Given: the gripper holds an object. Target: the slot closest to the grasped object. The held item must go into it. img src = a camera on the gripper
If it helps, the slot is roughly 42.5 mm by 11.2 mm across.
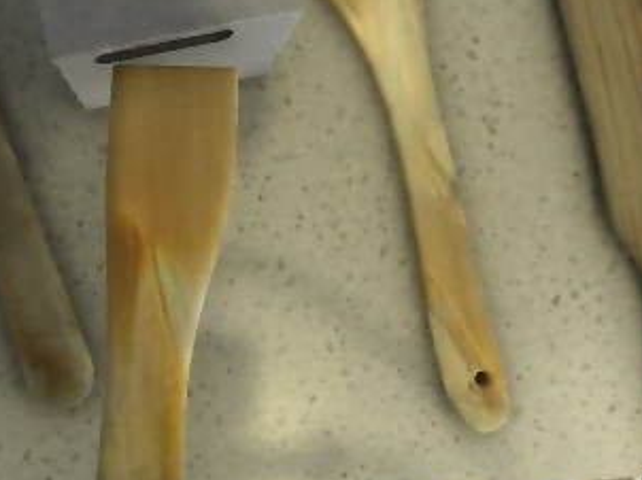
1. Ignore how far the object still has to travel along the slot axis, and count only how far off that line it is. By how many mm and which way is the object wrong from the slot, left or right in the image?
1.8 mm right
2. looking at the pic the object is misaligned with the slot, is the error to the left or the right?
to the right
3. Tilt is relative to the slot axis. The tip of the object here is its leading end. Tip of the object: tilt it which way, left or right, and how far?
12° to the left
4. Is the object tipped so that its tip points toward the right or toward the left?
Its tip points toward the right.
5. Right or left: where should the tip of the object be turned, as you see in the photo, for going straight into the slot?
left
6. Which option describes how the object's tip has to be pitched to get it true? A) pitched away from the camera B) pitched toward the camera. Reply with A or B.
B
